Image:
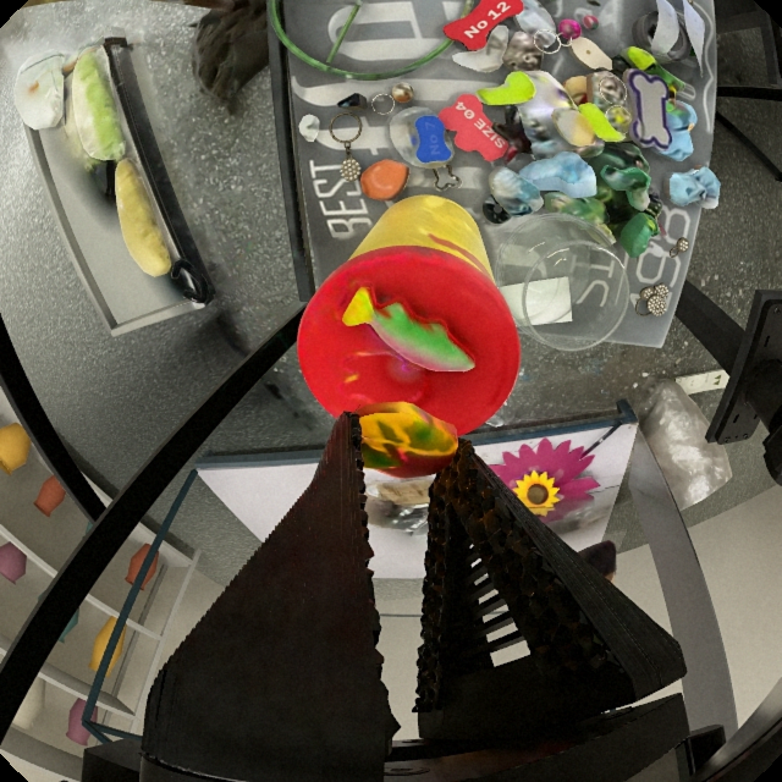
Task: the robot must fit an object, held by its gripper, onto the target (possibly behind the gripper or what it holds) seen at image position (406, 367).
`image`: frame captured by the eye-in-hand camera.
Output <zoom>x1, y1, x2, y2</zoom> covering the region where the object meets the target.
<zoom>140, 30, 600, 490</zoom>
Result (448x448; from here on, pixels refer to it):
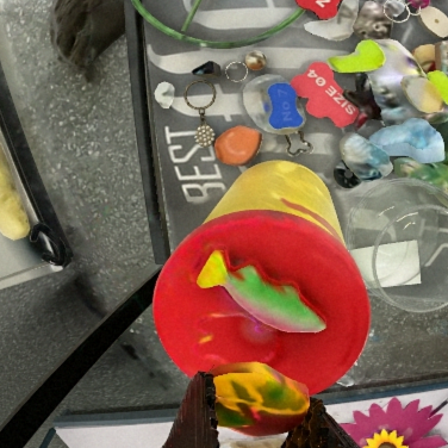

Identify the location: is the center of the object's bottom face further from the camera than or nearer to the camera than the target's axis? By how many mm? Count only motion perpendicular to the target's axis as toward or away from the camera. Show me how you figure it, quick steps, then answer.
Leading end at (252, 396), target at (259, 328)
Gap along the axis ≈ 43.9 mm
Pushed straight on, it lands at (263, 312)
Its miss has a component of 16.7 px nearer to the camera
Scale that way ≈ 2.16 px/mm
Offset = 16.7 / 2.16 = 7.7 mm
Answer: Nearer, 7.7 mm

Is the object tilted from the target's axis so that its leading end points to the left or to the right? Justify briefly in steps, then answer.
Leading end at (252, 396)
10 mm back along its center line: (251, 423)
If it were straight, that would be at (248, 423)
The difference has a component of 2.7 px to the right
At about 3.82 px/mm, that's 2.7 / 3.82 = 0.7 mm
Its rear end leans asin(0.7 / 10) = 4° that way, so its leading end points to the left
Answer: Left

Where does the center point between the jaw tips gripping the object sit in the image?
(250, 401)

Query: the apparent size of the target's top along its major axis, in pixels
219 px

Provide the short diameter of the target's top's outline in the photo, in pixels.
181 px

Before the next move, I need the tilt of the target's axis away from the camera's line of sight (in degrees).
35°

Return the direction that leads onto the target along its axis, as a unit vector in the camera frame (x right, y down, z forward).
[0.12, -0.62, 0.77]

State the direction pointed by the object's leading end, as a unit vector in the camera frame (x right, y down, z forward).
[0.05, -0.63, 0.78]
